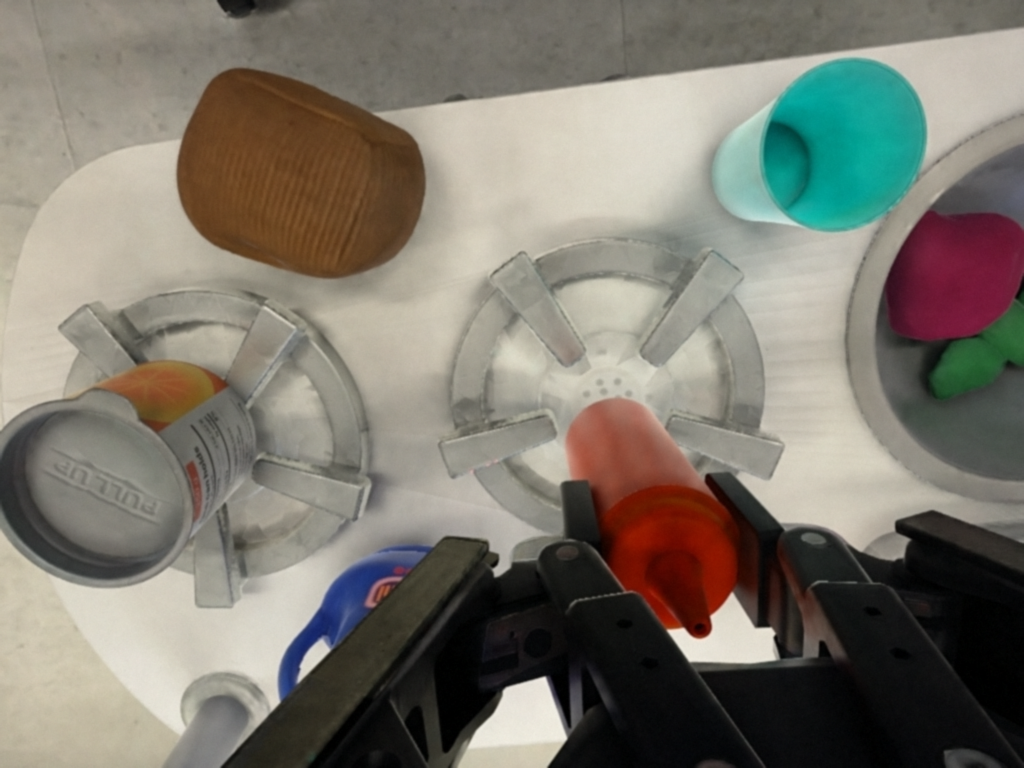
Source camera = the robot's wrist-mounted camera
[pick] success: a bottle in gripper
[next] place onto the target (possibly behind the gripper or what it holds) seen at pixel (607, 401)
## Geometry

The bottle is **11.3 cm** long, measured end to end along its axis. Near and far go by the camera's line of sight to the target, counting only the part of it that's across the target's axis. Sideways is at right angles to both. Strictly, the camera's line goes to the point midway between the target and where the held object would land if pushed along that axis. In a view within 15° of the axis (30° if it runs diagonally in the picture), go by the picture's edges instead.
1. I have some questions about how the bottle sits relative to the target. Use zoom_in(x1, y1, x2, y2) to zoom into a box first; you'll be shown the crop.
zoom_in(380, 320, 740, 680)
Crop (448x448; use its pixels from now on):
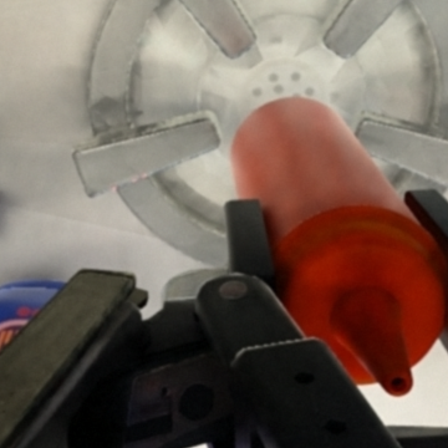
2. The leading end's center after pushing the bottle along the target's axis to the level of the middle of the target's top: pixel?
[277, 120]
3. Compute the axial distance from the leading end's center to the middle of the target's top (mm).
36 mm
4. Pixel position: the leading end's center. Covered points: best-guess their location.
[291, 155]
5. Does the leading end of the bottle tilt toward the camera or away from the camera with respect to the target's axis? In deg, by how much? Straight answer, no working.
Away, 1.1 deg
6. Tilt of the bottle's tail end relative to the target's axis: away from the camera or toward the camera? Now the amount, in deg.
Toward, 1.1 deg
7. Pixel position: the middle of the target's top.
[283, 101]
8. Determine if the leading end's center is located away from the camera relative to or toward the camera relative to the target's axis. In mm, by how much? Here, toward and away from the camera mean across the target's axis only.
Away, 5 mm
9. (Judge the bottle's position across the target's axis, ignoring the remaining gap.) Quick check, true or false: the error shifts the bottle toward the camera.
False
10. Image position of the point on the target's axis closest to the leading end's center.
[299, 133]
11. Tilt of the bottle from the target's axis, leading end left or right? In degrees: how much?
Left, 0.5 deg
